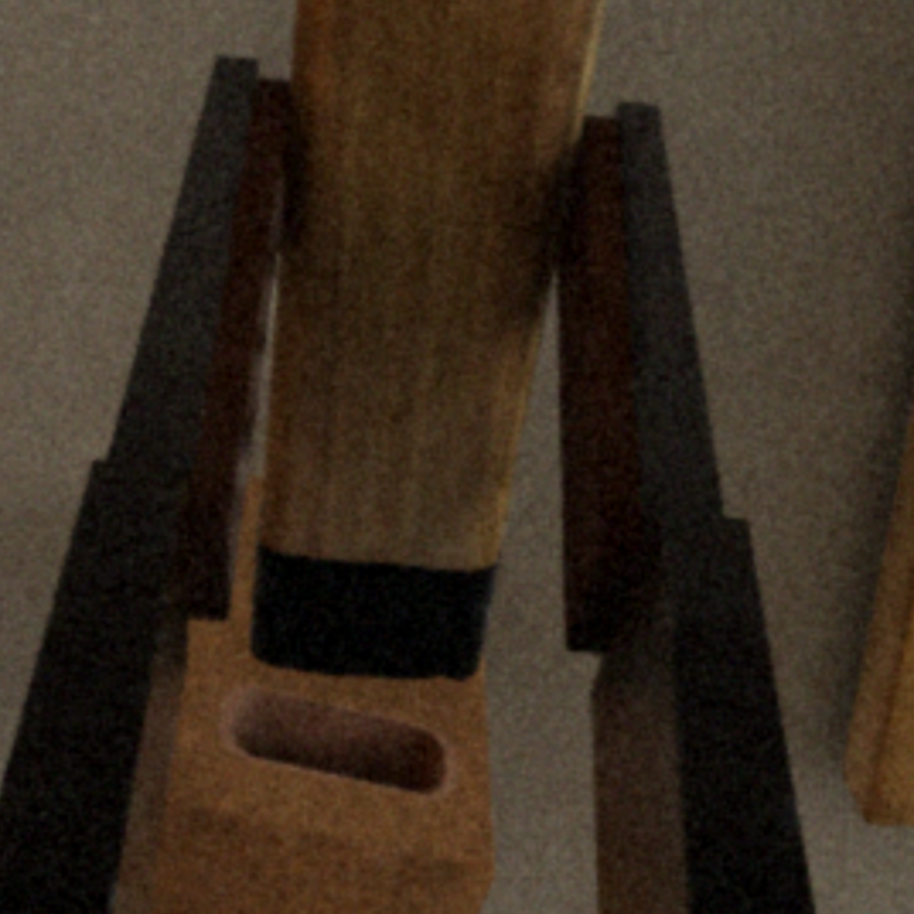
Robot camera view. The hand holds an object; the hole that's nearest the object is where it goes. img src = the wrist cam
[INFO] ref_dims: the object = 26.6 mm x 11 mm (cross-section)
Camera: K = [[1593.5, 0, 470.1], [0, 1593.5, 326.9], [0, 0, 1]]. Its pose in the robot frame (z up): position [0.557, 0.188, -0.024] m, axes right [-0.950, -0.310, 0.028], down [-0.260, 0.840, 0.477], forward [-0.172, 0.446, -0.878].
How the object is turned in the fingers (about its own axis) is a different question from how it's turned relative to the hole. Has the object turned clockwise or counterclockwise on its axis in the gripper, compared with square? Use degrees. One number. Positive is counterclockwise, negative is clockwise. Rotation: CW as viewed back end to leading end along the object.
0.4
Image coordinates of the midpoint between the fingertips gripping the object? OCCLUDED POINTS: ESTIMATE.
(430, 154)
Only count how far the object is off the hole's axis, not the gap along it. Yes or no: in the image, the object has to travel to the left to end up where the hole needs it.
No
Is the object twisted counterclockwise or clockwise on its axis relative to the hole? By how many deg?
counterclockwise, 1.2°
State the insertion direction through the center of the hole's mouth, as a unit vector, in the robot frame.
[0.00, 1.00, 0.00]
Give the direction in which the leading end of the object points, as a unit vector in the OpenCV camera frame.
[-0.13, 0.80, 0.59]
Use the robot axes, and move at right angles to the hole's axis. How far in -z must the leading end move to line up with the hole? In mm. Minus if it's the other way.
6
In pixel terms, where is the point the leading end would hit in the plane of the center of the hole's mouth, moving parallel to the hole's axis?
(318, 772)
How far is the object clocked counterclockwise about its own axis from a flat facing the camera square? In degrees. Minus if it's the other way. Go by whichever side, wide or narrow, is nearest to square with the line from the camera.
3.6
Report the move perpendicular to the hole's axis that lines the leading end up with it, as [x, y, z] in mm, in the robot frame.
[-2.4, 0.0, -6.2]
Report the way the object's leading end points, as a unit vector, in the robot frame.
[-0.19, 0.97, -0.14]
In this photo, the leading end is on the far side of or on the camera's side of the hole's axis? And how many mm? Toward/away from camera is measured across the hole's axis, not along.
camera's side, 7 mm
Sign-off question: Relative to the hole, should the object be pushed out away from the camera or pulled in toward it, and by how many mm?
Out away from the camera, 7 mm
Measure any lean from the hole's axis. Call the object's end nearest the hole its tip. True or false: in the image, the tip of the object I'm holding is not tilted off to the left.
True
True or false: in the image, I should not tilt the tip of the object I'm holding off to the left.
False
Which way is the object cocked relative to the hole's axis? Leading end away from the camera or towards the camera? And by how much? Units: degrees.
away, 10.4°
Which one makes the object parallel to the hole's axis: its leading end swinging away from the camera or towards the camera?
towards
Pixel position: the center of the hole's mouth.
(340, 741)
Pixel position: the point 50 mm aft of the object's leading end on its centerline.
(411, 298)
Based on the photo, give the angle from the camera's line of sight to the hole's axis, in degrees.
48.3°
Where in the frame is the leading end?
(365, 647)
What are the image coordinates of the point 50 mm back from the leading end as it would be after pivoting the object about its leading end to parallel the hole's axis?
(503, 277)
